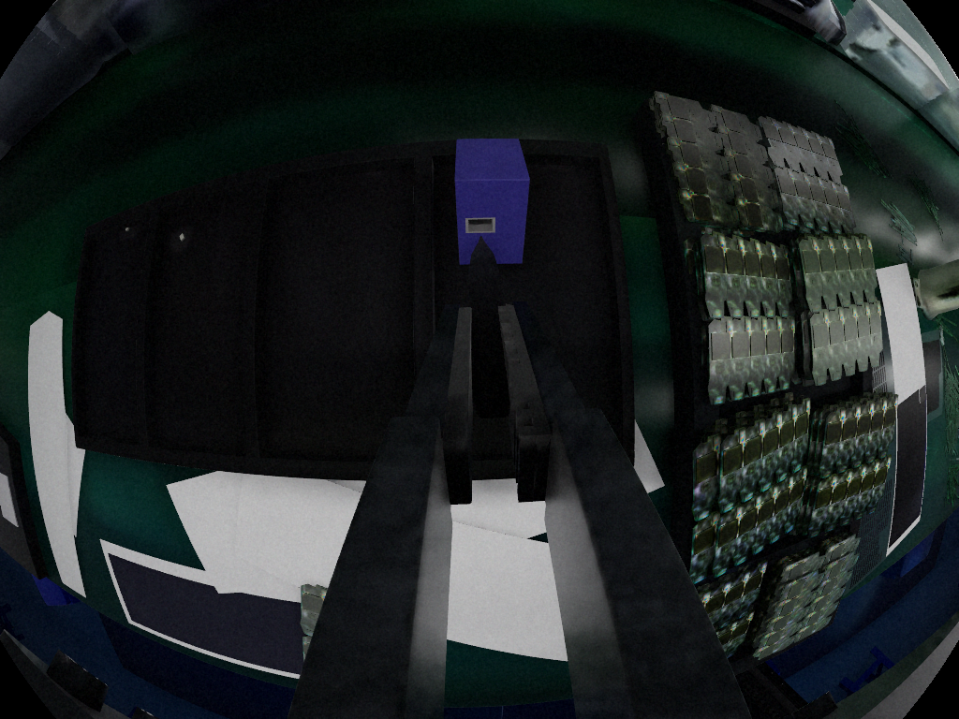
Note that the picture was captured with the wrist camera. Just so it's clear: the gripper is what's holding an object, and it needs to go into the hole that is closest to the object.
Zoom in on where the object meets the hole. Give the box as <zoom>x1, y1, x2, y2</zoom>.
<zoom>430, 200, 530, 300</zoom>
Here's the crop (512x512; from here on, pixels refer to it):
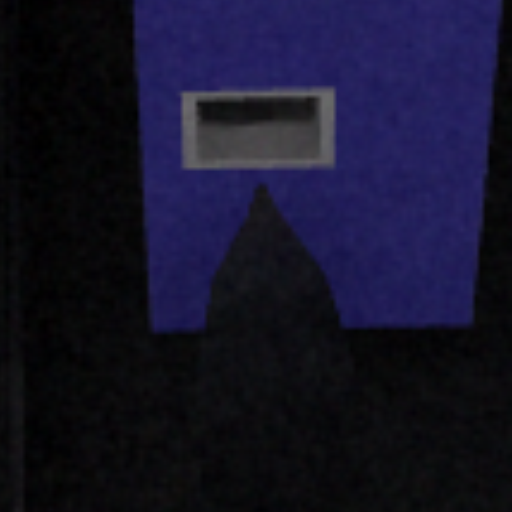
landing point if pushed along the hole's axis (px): [260, 154]
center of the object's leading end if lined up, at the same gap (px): [260, 168]
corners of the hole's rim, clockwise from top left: [196, 99], [319, 97], [318, 159], [198, 161]
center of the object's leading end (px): [262, 193]

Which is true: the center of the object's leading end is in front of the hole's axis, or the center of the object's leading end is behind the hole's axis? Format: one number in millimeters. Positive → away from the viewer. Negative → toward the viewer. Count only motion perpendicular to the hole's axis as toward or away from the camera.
+2.8
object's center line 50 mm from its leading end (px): [267, 377]

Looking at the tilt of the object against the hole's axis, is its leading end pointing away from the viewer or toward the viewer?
away

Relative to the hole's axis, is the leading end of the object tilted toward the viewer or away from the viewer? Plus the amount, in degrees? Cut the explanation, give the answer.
away, 24.4°
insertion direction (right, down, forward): [-0.03, -0.83, 0.56]
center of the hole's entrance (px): [258, 129]
